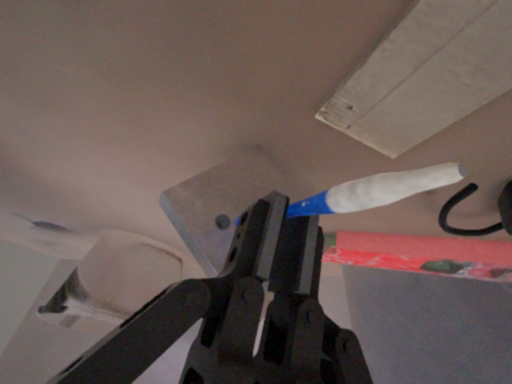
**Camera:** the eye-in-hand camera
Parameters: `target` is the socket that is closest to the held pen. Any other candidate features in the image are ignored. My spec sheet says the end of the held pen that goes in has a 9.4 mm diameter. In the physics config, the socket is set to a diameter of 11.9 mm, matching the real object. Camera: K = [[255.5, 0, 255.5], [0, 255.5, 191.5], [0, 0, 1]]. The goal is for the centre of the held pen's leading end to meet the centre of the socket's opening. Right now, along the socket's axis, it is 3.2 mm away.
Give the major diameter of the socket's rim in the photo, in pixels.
16

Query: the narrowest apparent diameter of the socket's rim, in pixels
15

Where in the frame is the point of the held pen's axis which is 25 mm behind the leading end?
[246, 221]

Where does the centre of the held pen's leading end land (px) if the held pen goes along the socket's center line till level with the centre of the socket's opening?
[233, 225]

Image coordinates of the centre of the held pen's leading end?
[234, 224]

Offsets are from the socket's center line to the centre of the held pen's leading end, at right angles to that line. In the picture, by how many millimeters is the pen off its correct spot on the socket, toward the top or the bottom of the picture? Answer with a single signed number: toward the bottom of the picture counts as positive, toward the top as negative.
+1.4 mm

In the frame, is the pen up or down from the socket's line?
It's down from the line in the frame.

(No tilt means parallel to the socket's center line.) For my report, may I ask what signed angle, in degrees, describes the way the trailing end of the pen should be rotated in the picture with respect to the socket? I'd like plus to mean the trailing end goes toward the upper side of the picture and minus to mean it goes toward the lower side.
+11°

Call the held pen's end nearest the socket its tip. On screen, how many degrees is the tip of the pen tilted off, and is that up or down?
11°, up

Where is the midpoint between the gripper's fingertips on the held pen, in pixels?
[283, 220]

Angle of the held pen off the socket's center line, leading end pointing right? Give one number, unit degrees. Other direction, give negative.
3

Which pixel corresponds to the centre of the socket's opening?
[222, 221]
